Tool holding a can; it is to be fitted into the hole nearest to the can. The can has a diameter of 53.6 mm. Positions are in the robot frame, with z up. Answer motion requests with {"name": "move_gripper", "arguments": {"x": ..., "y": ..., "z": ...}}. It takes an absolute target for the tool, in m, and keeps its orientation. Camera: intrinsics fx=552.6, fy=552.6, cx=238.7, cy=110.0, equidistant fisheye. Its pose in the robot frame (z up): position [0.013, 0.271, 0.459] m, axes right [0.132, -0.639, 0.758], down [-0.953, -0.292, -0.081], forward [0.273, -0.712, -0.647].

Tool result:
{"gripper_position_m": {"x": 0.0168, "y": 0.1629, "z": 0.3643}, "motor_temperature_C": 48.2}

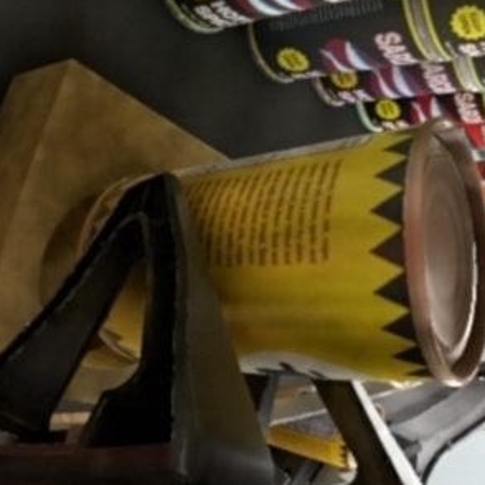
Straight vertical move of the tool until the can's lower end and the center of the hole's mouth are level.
{"name": "move_gripper", "arguments": {"x": 0.0168, "y": 0.1629, "z": 0.3550}}
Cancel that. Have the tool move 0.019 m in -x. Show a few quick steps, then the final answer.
Now at {"x": 0.0168, "y": 0.1629, "z": 0.3643}
Move by {"x": -0.0190, "y": 0.0000, "z": 0.0000}
x: 0.0168 - 0.0190 = -0.0022
y: 0.1629 + 0.0000 = 0.1629
z: 0.3643 + 0.0000 = 0.3643
=> {"name": "move_gripper", "arguments": {"x": -0.0022, "y": 0.1629, "z": 0.3643}}
